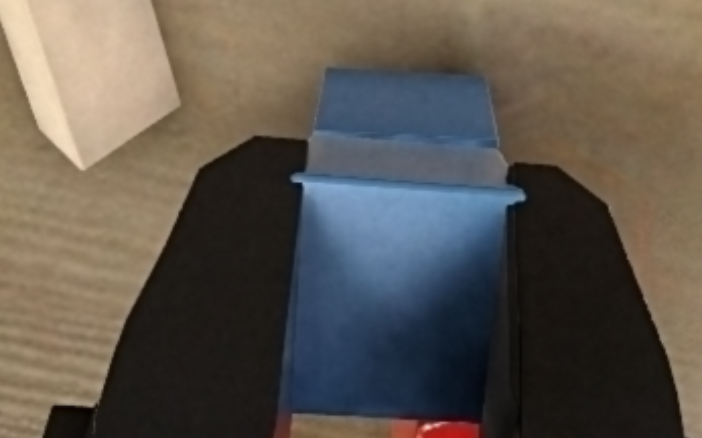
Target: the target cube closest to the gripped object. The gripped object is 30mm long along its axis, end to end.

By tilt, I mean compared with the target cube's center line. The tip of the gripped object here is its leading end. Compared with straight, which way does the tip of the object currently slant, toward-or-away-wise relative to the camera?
Away from the camera
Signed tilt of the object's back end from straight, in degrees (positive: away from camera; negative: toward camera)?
-15°
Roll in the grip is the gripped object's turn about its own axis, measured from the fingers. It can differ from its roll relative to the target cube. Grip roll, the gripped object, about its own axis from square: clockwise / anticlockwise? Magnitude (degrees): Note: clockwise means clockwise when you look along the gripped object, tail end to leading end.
0 deg
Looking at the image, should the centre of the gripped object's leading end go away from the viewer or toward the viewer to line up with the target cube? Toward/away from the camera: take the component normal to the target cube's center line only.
Away
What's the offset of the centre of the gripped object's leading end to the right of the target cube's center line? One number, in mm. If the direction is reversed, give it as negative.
-0.5
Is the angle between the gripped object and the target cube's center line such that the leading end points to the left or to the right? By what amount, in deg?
1 deg left
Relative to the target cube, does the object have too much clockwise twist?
Yes.
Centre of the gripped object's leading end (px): x=397, y=238
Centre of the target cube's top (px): x=401, y=219
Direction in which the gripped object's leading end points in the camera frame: [-0.07, -0.15, 0.99]
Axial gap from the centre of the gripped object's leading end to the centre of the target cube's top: 18.3 mm
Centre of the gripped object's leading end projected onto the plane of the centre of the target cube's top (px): x=398, y=181
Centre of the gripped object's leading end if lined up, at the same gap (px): x=400, y=280
